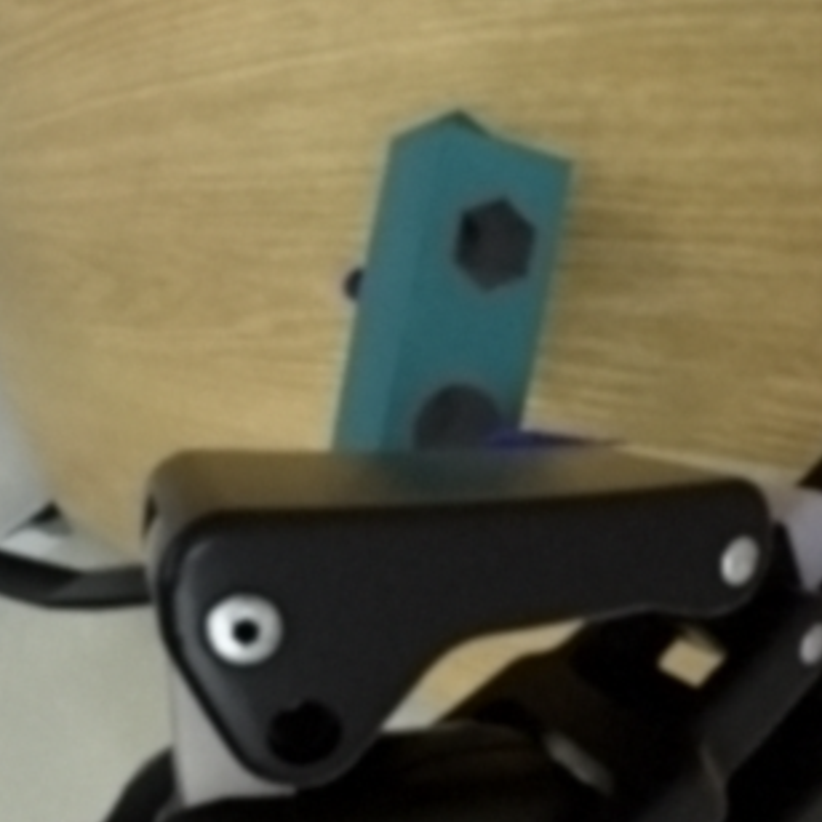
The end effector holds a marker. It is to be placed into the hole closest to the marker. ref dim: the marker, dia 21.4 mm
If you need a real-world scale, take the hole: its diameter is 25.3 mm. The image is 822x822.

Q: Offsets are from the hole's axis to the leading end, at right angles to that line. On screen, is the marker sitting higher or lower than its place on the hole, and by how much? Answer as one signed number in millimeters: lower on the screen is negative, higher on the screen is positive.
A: -8.6 mm
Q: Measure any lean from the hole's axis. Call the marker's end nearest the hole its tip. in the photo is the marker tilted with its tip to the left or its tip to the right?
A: left
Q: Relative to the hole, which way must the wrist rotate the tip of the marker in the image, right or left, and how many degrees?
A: Right, 7 degrees
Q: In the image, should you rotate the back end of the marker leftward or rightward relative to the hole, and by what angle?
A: Leftward, 7°
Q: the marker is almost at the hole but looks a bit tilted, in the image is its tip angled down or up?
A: its tip is angled down.
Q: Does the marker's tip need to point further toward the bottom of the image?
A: No
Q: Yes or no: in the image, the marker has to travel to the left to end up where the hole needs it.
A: Yes
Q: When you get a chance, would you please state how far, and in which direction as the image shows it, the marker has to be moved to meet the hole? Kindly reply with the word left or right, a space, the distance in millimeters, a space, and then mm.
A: left 11.7 mm
